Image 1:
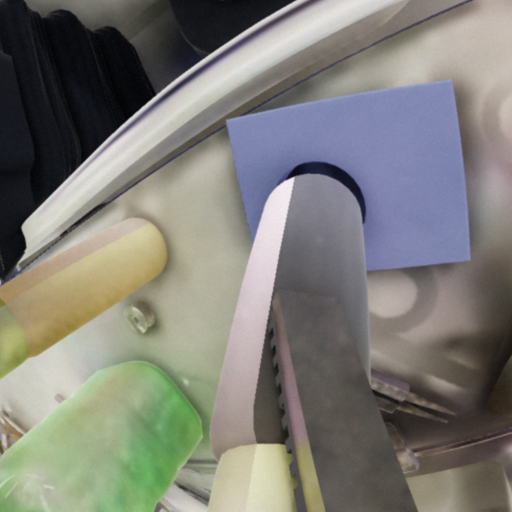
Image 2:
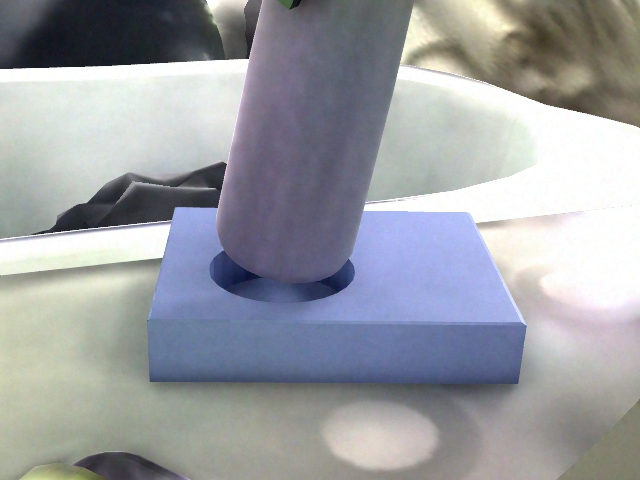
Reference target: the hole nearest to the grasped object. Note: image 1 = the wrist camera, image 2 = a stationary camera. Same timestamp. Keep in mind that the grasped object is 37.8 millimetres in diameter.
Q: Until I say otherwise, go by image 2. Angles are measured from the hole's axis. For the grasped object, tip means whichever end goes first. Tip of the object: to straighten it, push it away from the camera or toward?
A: Toward
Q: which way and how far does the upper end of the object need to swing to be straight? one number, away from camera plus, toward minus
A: +13°
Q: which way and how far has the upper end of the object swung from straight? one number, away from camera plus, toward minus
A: -13°
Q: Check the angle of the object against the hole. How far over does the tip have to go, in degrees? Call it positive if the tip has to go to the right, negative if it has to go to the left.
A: +9°
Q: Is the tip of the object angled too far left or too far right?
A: Too far left
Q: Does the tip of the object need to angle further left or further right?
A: Further right
